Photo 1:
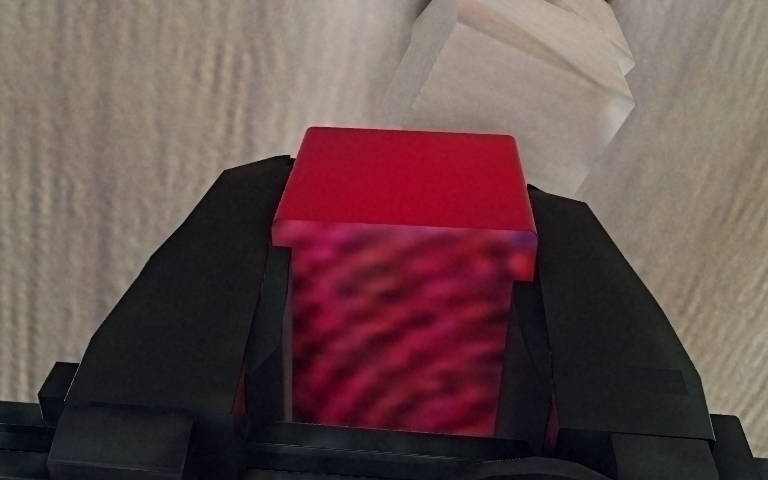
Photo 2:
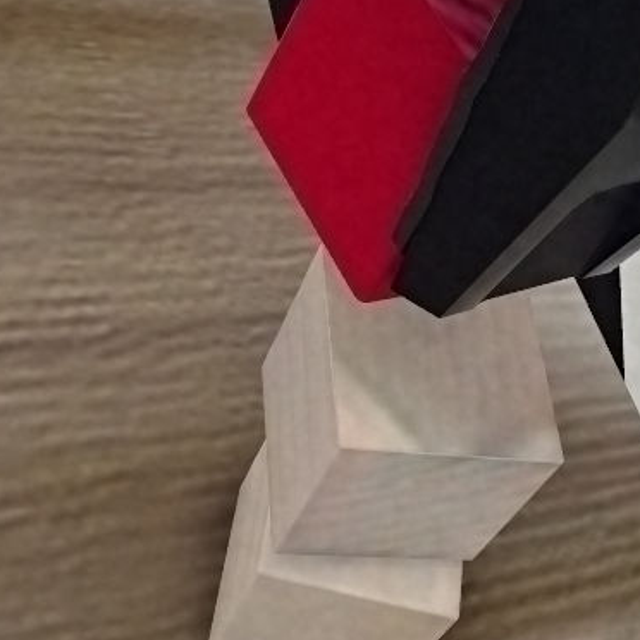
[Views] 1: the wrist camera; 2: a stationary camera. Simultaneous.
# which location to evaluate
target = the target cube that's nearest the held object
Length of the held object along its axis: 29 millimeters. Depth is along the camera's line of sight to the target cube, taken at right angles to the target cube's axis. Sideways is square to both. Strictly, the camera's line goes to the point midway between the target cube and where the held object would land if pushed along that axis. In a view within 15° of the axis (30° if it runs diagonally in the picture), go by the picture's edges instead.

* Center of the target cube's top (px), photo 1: [500, 144]
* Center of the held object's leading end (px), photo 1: [406, 225]
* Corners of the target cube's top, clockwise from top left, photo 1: [457, 19], [639, 104], [537, 252], [371, 182]
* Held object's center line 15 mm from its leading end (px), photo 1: [403, 278]
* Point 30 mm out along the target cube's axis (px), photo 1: [515, 257]
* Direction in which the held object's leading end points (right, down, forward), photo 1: [0.05, -0.46, 0.89]
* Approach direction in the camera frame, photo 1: [0.05, -0.56, 0.83]
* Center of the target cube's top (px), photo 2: [442, 349]
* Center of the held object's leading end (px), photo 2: [399, 191]
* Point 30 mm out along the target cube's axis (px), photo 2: [548, 194]
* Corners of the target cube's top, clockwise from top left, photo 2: [319, 238], [526, 269], [568, 462], [339, 445]
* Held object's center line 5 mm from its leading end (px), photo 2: [418, 162]
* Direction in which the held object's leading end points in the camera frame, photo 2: [-0.48, 0.58, 0.66]
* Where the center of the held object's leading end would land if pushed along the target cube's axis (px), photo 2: [356, 271]
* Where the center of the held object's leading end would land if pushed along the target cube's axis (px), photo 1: [409, 171]

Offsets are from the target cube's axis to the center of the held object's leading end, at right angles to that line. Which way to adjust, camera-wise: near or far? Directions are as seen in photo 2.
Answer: Near.

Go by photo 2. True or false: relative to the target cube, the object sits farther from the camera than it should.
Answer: True

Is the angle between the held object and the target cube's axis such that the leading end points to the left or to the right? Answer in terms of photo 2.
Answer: Left

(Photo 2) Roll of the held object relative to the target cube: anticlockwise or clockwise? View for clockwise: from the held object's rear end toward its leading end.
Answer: Anticlockwise

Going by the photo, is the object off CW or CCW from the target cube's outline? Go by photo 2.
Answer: It's off 23° CCW.

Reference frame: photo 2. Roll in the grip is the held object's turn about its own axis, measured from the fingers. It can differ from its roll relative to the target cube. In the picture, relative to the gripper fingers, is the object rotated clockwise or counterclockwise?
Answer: It's rotated counterclockwise.

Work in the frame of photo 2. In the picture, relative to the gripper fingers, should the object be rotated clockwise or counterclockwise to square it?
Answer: It should be rotated clockwise.

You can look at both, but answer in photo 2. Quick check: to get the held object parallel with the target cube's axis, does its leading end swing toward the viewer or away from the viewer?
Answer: Away

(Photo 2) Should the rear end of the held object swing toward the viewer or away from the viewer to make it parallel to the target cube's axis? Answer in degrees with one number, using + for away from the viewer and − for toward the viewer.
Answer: -5
